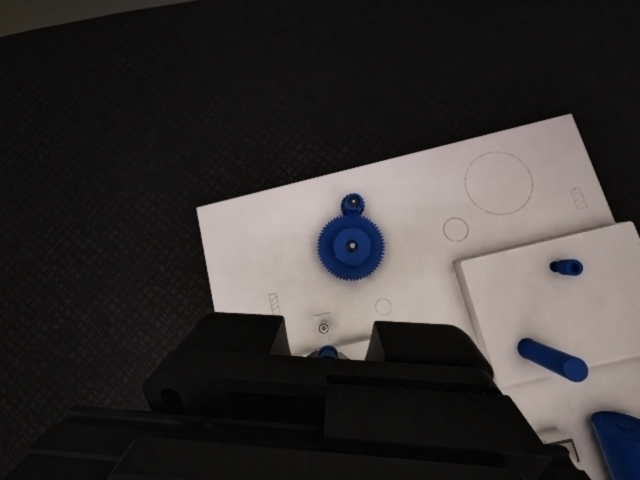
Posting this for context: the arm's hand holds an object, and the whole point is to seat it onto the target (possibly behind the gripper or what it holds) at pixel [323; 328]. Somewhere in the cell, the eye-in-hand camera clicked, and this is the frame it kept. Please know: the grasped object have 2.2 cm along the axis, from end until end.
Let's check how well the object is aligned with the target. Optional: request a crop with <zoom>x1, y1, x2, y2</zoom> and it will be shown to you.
<zoom>270, 290, 370, 390</zoom>
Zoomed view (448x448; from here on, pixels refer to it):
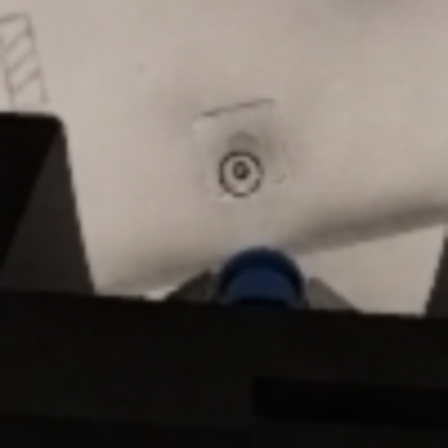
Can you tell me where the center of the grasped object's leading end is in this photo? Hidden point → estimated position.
(261, 294)
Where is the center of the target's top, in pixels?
(240, 174)
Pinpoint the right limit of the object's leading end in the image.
(307, 298)
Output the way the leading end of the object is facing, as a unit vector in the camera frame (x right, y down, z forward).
[0.05, 0.07, 1.00]
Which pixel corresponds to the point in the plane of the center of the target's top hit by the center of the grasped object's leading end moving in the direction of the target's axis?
(263, 221)
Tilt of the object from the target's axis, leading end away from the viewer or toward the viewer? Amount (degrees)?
Can't tell exactly from this view: probably between 18 degrees toward and 27 degrees away. A closer look or another angle would help.
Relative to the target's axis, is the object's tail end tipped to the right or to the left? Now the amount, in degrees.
Hard to tell from this view: probably between 20 degrees left and 25 degrees right. A closer look or another angle would help.
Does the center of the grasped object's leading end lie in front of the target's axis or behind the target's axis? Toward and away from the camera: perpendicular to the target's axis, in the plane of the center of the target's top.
behind
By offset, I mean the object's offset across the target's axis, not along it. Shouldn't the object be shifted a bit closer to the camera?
Yes
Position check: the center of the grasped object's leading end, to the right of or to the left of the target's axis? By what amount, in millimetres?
right, 5 mm
